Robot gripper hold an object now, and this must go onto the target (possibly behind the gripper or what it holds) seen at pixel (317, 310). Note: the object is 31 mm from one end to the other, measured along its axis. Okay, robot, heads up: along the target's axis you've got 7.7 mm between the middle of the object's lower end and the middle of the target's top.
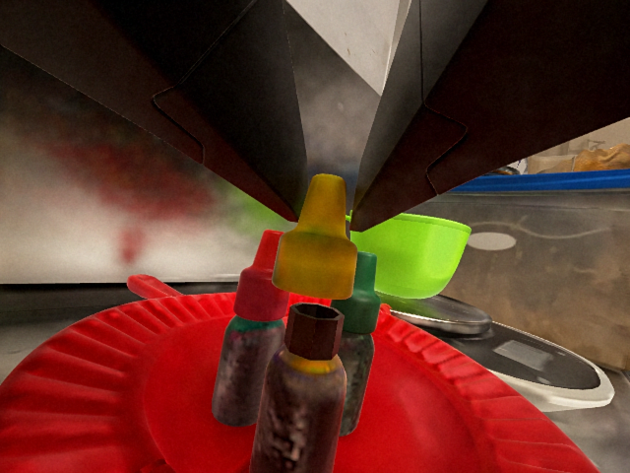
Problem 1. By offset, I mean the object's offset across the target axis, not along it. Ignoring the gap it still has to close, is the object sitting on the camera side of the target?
Yes

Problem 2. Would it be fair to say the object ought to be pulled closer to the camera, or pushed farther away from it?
pushed

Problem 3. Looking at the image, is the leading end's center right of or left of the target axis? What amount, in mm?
left, 2.7 mm

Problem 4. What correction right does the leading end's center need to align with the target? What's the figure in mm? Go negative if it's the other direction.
+2.7

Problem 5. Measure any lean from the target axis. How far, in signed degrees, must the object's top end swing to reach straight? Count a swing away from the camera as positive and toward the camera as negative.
-2°

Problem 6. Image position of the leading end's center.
[311, 290]

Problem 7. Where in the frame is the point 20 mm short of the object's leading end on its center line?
[323, 215]

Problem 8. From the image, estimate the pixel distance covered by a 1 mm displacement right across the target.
3.3

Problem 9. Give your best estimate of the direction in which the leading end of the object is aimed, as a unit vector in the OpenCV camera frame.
[-0.16, 0.99, -0.04]

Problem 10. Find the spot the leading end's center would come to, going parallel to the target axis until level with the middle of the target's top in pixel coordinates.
[306, 319]

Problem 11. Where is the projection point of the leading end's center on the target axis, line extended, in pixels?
[321, 285]
